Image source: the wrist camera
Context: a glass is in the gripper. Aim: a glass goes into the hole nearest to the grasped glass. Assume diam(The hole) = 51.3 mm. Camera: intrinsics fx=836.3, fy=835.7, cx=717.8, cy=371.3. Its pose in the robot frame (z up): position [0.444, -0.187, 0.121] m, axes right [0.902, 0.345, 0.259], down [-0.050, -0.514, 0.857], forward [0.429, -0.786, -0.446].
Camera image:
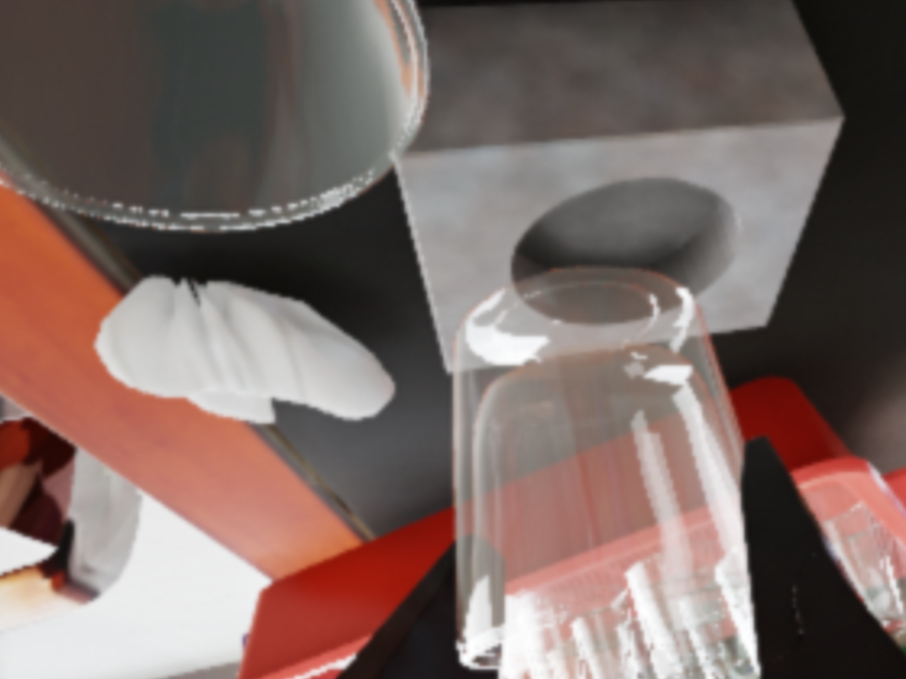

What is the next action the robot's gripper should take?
Tilt the glass's tail end 5° nearer to the camera, pivoting on its leading end. Move the glass 13 mm to the right and 13 mm further from the camera. Then guide it straight in.

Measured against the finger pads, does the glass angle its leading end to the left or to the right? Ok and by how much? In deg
0°

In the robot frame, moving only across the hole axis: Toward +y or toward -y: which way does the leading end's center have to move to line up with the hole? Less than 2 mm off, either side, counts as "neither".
-y

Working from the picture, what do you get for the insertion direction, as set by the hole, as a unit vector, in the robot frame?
[0.00, 0.00, -1.00]

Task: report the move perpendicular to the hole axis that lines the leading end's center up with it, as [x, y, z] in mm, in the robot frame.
[17.2, -7.0, 0.0]

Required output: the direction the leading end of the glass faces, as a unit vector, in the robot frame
[0.00, 0.09, -1.00]

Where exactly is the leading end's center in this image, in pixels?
[575, 321]

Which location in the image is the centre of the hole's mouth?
[628, 259]

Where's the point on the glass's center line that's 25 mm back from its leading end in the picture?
[598, 442]

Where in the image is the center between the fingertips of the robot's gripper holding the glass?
[624, 494]

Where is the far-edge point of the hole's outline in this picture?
[639, 320]

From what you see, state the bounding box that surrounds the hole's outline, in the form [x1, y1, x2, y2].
[511, 177, 740, 325]

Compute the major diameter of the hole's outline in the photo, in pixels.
235 px

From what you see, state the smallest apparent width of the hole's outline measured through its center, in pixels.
138 px

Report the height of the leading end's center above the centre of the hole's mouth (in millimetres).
21 mm

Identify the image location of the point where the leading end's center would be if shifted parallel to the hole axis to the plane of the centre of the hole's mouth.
[557, 237]

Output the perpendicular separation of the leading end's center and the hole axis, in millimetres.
19 mm
